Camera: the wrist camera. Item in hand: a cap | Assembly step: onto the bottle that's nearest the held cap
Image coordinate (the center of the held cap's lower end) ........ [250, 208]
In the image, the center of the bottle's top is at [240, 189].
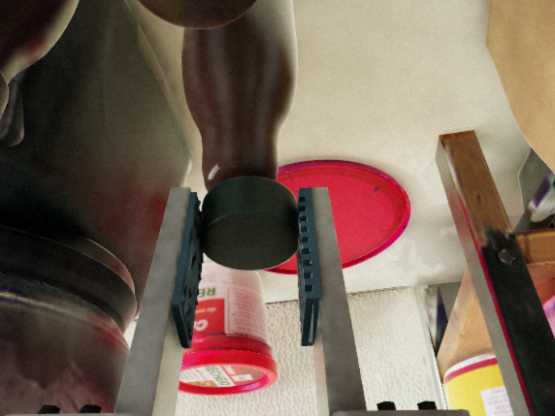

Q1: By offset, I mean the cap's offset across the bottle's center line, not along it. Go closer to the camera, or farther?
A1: Farther.
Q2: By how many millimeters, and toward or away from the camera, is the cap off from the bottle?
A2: 3 mm toward the camera.
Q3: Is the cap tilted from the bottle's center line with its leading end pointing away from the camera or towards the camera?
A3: away
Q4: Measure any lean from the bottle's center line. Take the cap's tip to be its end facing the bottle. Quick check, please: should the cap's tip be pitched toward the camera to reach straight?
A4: Yes
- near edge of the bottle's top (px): [240, 169]
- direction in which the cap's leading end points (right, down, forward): [-0.04, -0.79, 0.61]
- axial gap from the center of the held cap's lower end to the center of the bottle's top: 11 mm
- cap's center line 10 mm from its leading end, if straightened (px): [250, 233]
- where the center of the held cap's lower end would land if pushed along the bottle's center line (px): [249, 182]
